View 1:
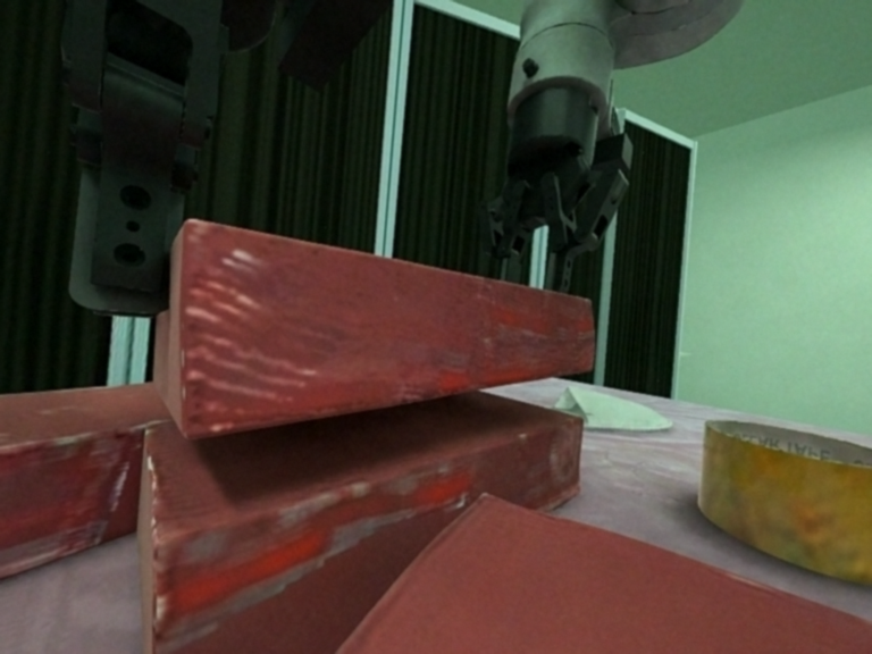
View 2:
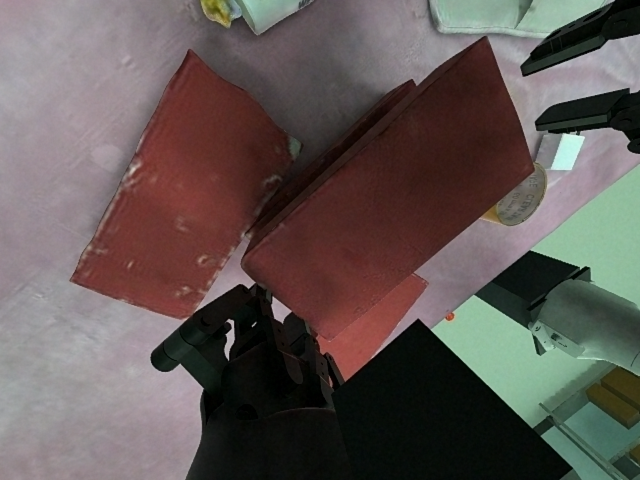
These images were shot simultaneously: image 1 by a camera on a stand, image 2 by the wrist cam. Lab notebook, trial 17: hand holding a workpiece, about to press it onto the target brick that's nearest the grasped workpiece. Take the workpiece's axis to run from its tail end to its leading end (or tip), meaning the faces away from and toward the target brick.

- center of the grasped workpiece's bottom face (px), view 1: (418, 377)
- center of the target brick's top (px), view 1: (406, 417)
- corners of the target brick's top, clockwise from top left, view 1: (144, 417), (465, 386), (587, 417), (154, 548)
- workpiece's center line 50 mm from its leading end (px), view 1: (419, 294)
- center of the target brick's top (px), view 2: (356, 199)
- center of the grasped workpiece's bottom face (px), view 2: (371, 203)
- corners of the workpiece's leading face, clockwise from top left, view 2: (246, 243), (437, 66), (484, 168), (320, 308)
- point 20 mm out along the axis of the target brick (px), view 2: (364, 202)
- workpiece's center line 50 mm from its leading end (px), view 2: (395, 213)
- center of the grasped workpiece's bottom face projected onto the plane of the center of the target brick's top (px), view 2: (361, 199)
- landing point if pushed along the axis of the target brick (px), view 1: (415, 418)

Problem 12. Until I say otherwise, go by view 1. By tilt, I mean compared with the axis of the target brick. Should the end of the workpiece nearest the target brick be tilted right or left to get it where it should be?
left

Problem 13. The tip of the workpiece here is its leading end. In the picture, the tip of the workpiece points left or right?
right

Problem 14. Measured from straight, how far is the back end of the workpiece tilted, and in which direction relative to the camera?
1.7°, away from the camera

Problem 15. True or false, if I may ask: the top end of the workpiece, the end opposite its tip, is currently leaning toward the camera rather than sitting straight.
False

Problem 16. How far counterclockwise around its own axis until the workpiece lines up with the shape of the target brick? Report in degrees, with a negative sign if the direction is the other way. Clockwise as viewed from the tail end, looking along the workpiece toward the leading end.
-1.2

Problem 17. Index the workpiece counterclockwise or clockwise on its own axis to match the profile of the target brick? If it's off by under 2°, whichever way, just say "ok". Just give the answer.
ok
